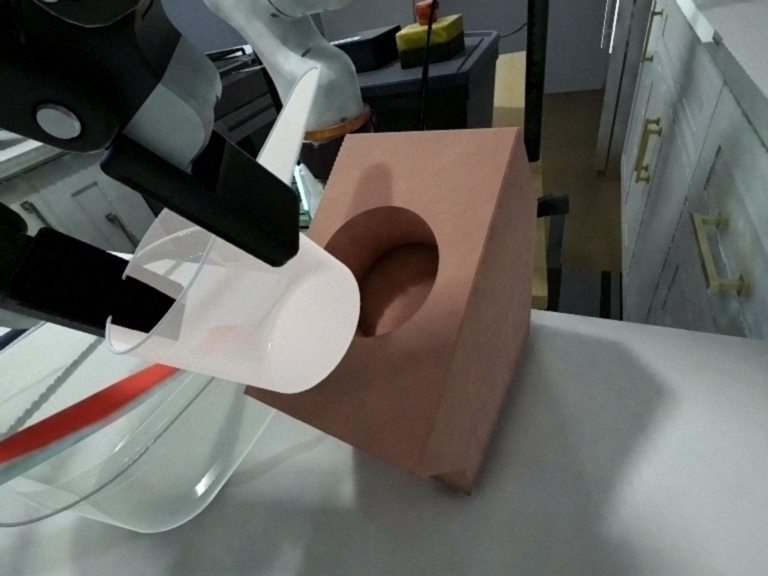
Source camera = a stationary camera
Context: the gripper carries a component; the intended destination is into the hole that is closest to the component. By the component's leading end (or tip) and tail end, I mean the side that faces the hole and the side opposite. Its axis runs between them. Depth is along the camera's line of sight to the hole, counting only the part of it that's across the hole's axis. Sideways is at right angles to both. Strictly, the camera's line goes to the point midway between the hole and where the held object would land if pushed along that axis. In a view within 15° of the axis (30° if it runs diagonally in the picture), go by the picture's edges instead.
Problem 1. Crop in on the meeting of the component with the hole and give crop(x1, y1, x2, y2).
crop(70, 70, 500, 500)
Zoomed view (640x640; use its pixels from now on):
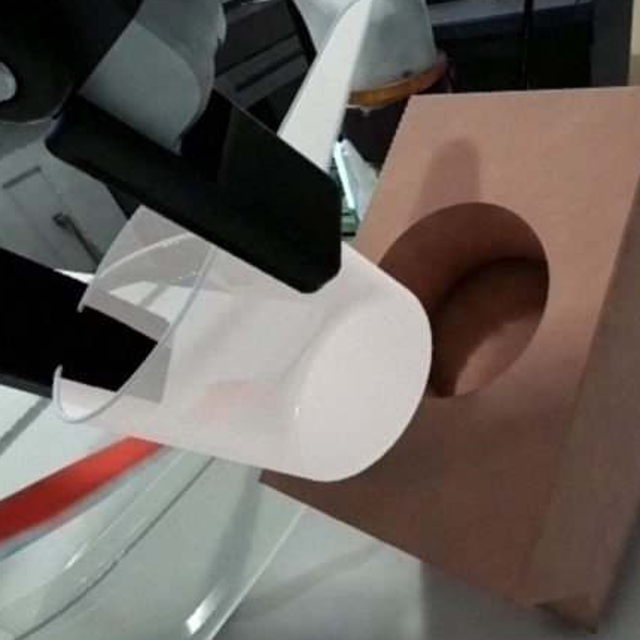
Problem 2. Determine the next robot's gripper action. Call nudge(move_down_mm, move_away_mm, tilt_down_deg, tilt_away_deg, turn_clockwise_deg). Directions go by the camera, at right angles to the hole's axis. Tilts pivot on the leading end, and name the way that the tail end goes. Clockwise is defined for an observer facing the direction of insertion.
nudge(-26.1, -4.1, 0, -13, 0)
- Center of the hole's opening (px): (449, 295)
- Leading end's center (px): (359, 380)
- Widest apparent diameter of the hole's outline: 210 px
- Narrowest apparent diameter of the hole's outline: 168 px
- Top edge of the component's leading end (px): (410, 295)
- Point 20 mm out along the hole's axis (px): (400, 256)
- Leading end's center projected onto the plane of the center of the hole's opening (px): (376, 388)
